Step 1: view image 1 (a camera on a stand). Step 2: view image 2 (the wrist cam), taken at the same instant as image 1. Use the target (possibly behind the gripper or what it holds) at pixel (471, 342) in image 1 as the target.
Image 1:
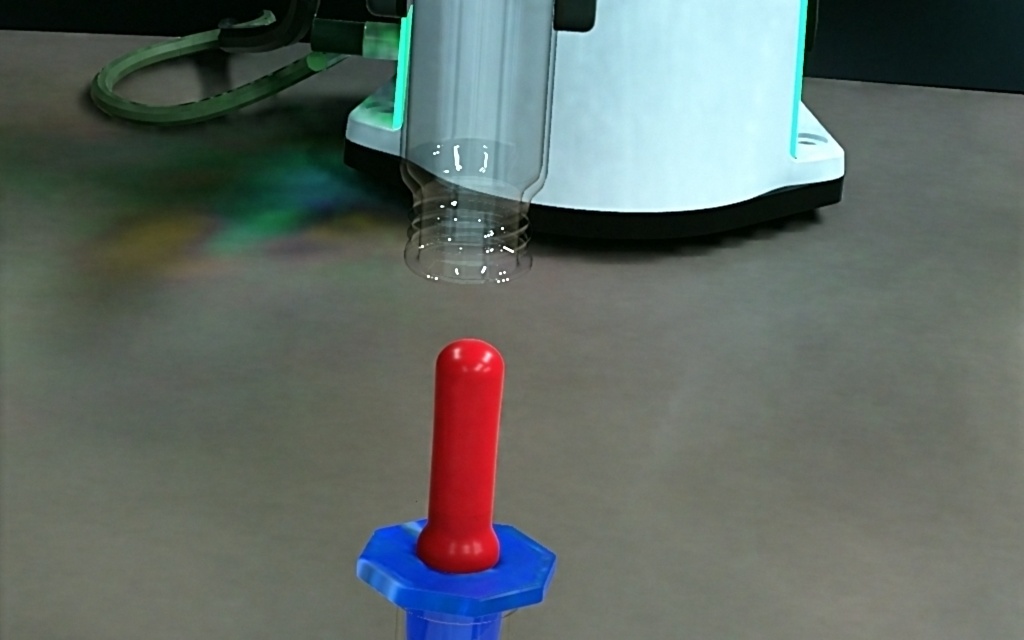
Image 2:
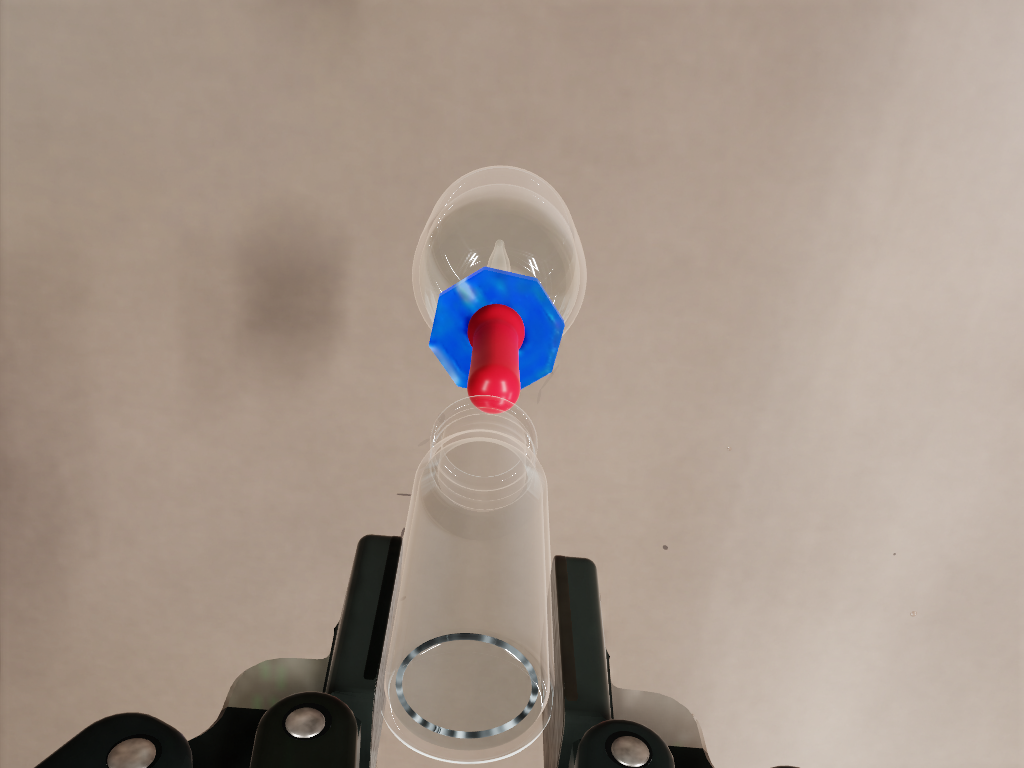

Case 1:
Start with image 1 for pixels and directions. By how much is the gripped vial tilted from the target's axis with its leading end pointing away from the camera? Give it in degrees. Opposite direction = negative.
3

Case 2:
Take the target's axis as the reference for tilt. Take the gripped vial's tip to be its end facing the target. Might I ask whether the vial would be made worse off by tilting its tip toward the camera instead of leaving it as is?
No

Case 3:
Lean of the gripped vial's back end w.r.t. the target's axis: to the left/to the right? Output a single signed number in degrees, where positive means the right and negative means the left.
0

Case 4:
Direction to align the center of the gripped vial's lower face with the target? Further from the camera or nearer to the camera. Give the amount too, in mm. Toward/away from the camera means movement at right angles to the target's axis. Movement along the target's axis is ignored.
further, 2.9 mm

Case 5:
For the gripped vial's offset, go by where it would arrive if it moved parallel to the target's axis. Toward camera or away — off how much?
2.9 mm toward the camera.
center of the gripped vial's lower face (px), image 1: [467, 265]
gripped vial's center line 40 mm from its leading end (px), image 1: [480, 56]
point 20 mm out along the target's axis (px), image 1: [478, 239]
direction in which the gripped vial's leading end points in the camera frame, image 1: [-0.06, 0.92, 0.39]
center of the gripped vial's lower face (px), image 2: [484, 439]
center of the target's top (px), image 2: [493, 397]
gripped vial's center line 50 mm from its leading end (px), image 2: [473, 594]
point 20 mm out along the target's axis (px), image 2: [491, 437]
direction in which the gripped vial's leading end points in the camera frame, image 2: [0.01, -0.47, 0.88]
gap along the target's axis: 15.9 mm
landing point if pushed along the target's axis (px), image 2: [485, 407]
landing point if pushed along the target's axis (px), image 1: [462, 347]
